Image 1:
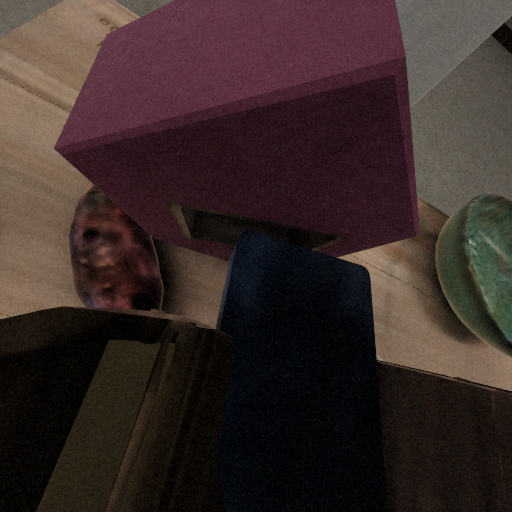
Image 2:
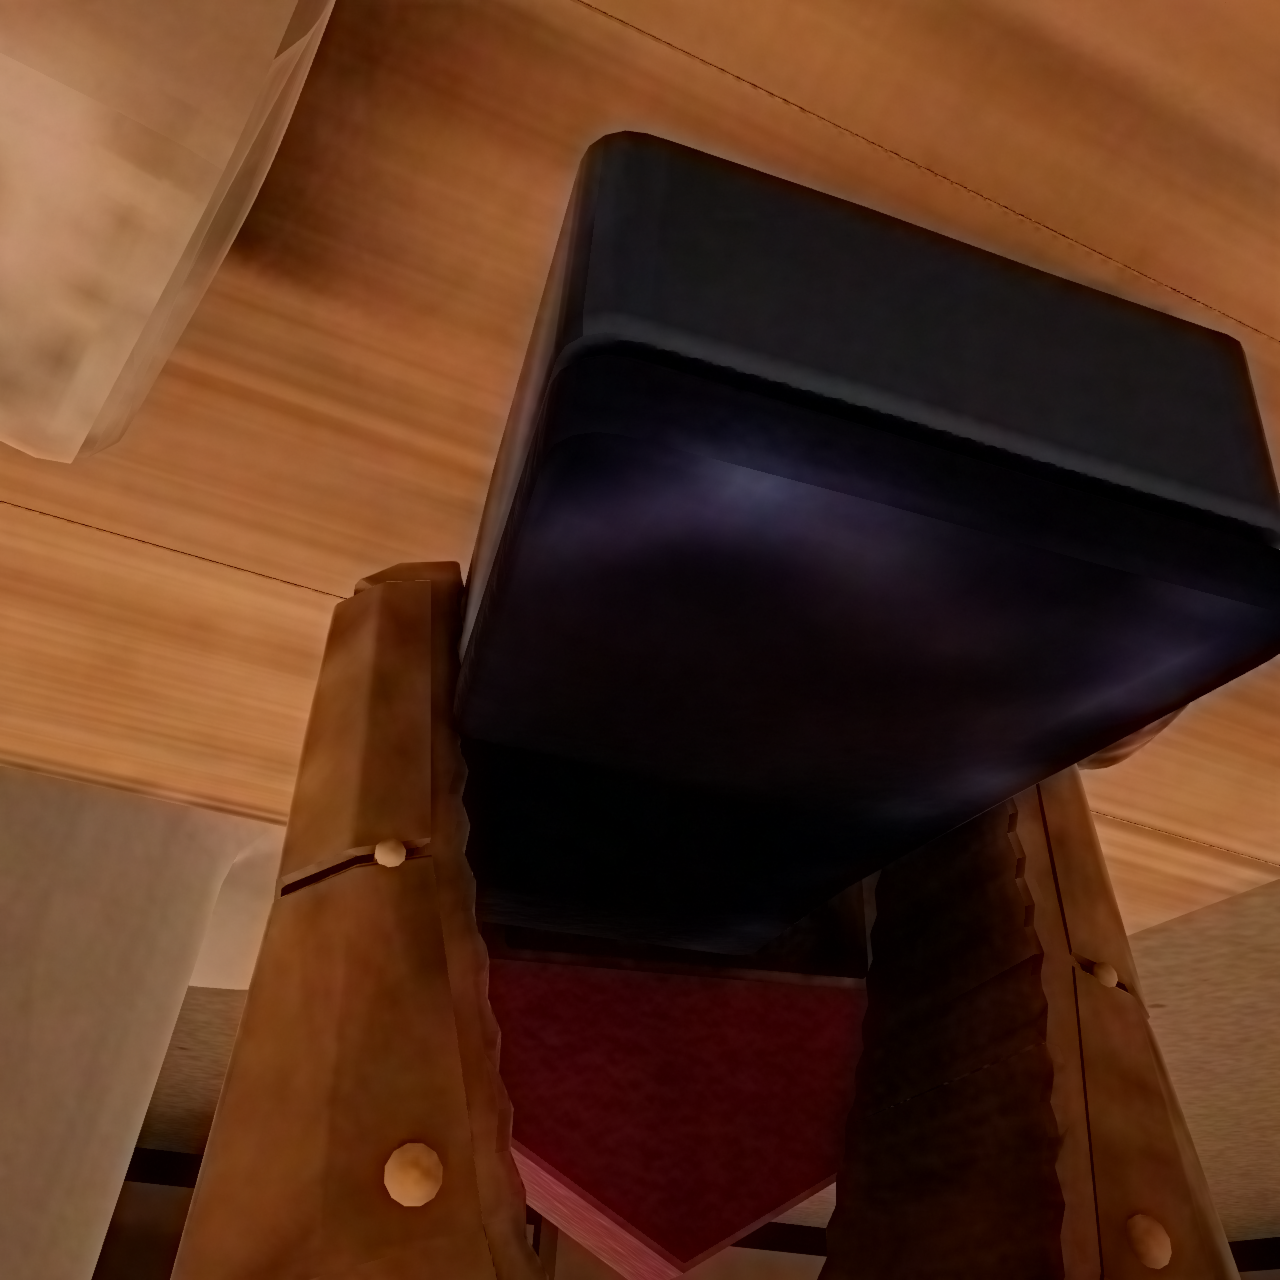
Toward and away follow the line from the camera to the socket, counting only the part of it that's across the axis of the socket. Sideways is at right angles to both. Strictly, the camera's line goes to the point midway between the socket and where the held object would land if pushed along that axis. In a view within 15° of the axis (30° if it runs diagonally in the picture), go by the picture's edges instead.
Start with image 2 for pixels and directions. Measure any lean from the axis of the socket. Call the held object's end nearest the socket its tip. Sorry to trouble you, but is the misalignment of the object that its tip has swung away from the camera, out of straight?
Yes
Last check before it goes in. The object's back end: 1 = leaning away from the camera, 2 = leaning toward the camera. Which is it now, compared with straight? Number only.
2
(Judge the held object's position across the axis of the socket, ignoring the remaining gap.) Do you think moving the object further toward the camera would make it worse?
Yes
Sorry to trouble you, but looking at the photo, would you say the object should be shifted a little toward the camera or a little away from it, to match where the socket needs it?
away
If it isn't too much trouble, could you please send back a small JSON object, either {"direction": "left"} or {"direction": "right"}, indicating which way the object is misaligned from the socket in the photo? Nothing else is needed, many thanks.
{"direction": "left"}
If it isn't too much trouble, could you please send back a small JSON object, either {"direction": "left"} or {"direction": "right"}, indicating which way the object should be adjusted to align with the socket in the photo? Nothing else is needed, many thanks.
{"direction": "right"}
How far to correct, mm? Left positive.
-17.6 mm
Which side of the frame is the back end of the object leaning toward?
Right
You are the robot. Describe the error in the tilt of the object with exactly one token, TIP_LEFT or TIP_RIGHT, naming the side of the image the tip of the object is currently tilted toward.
TIP_LEFT
